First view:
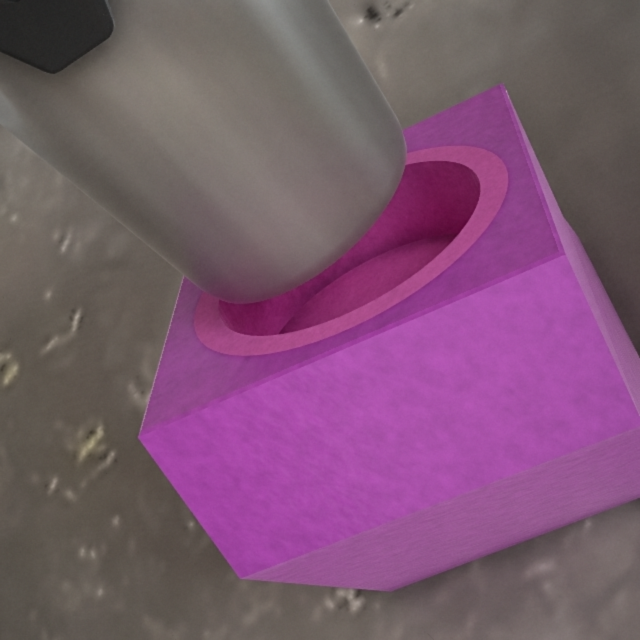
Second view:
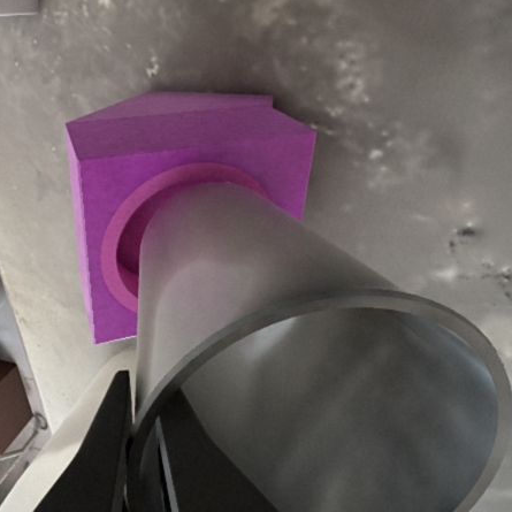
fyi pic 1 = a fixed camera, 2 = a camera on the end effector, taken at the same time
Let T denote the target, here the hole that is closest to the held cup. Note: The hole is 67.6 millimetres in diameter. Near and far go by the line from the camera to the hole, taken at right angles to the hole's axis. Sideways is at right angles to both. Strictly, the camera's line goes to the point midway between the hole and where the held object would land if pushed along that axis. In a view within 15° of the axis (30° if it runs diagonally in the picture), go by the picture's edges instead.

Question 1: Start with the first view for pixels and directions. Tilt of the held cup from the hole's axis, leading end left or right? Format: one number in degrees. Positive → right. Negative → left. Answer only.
10
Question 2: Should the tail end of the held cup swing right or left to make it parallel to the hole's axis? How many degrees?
10 degrees right
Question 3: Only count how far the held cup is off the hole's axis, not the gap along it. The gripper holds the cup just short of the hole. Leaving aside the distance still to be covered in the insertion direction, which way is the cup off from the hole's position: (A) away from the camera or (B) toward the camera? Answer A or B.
A
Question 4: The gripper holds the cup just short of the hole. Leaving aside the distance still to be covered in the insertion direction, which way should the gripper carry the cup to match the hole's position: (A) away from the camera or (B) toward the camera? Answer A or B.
B
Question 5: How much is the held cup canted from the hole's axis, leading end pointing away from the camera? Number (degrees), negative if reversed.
8
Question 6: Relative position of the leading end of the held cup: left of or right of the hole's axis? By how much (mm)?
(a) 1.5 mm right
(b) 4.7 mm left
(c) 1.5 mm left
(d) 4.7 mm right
b
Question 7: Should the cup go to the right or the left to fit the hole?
It should go to the right.
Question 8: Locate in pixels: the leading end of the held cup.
(304, 211)
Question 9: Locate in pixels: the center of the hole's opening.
(345, 243)
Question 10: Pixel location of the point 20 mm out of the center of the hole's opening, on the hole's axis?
(305, 171)
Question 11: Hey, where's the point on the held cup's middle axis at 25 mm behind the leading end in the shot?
(239, 135)
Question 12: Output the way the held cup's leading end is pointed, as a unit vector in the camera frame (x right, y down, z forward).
[0.57, 0.62, 0.54]
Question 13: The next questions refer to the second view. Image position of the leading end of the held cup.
(210, 246)
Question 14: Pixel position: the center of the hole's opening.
(191, 247)
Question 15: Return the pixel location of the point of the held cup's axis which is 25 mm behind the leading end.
(226, 278)
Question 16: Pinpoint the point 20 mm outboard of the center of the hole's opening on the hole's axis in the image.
(209, 274)
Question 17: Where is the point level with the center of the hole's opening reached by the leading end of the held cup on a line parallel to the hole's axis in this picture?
(201, 234)
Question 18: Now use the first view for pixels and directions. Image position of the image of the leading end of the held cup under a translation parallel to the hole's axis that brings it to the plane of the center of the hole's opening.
(323, 244)
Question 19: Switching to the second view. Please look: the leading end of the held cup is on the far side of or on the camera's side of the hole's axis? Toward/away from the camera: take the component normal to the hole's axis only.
Camera's side
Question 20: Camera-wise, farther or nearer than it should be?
Nearer
